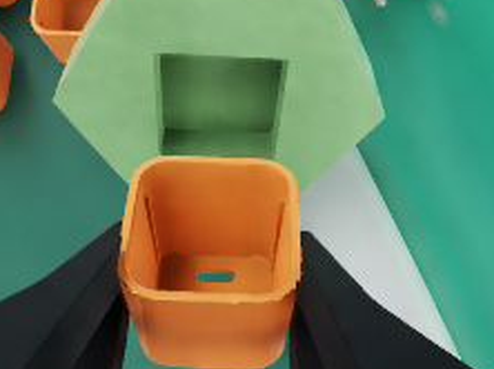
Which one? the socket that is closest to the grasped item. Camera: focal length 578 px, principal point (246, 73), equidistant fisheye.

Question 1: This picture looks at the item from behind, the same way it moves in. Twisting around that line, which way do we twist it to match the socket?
Clockwise.
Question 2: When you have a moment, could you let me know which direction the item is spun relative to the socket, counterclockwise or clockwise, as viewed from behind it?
Counterclockwise
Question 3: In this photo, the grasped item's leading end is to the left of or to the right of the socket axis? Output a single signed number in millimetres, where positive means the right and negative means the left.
0.6
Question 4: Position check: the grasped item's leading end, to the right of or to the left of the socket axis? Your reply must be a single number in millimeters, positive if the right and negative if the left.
0.6
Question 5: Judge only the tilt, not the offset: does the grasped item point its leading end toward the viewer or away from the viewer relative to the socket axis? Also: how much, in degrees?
1.5° toward
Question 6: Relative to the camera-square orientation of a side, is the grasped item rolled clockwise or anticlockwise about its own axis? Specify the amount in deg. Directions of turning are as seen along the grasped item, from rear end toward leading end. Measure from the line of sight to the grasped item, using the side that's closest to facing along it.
2.6° anticlockwise
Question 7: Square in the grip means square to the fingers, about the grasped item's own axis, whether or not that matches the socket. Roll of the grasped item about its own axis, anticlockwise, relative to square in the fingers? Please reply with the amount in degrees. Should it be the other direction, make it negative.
1.5
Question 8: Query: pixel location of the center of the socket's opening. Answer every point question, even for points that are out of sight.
(218, 111)
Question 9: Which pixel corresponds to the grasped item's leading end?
(216, 208)
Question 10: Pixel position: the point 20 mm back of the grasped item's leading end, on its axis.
(211, 287)
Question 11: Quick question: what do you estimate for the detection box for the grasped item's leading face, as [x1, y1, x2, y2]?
[150, 152, 281, 252]
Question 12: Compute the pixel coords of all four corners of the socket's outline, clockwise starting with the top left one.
(153, 52), (289, 59), (274, 161), (158, 156)
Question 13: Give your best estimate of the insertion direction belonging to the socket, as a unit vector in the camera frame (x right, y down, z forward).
[0.00, -0.62, 0.79]
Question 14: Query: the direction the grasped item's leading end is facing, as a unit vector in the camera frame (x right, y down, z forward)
[0.01, -0.64, 0.77]
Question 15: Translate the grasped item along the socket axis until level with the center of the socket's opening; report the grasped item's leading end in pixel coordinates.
(220, 106)
